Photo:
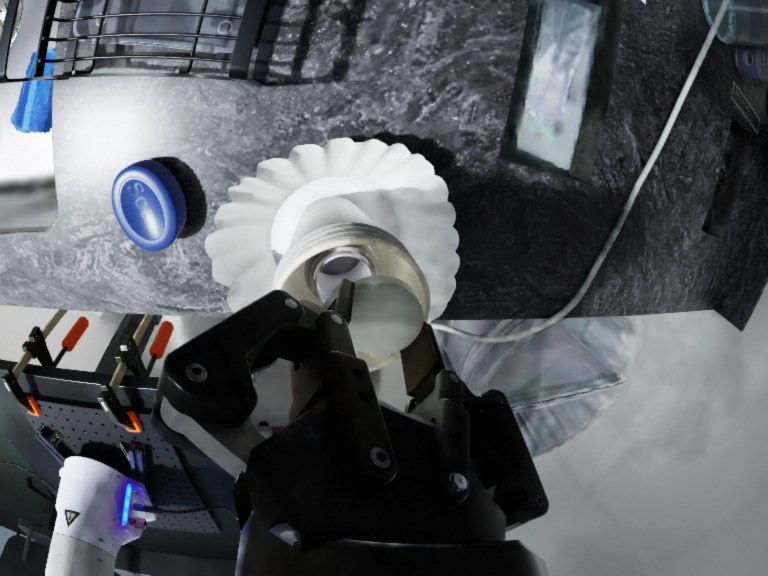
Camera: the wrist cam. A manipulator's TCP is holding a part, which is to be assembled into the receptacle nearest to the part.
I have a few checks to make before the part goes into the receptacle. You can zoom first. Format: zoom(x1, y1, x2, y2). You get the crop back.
zoom(150, 100, 520, 470)
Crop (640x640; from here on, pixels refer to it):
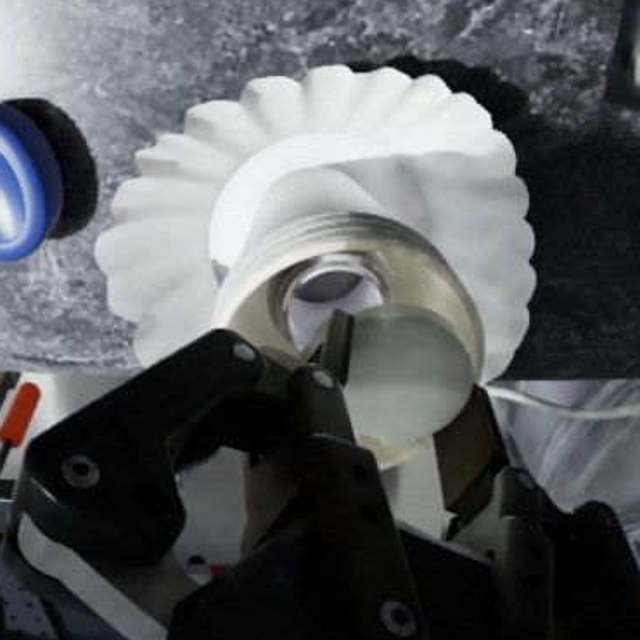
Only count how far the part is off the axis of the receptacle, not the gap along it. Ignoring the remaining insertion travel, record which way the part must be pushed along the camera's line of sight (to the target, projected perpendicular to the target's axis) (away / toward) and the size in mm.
Away, 1.3 mm
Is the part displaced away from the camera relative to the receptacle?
No
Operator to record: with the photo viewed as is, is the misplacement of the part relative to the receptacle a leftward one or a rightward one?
Rightward
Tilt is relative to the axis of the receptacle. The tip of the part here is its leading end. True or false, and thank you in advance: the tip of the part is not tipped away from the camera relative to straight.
False
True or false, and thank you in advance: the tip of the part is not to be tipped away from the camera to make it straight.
True
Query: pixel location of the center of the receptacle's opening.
[350, 373]
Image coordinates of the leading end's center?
[396, 368]
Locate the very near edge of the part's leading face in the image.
[378, 304]
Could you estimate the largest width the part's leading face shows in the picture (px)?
148 px
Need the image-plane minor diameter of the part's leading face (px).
123 px
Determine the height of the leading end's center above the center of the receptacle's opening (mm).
6.6 mm
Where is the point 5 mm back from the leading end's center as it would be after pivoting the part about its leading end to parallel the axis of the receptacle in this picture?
[400, 378]
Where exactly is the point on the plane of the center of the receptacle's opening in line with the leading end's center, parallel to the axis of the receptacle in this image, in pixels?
[392, 356]
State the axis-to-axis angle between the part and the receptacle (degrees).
12 deg
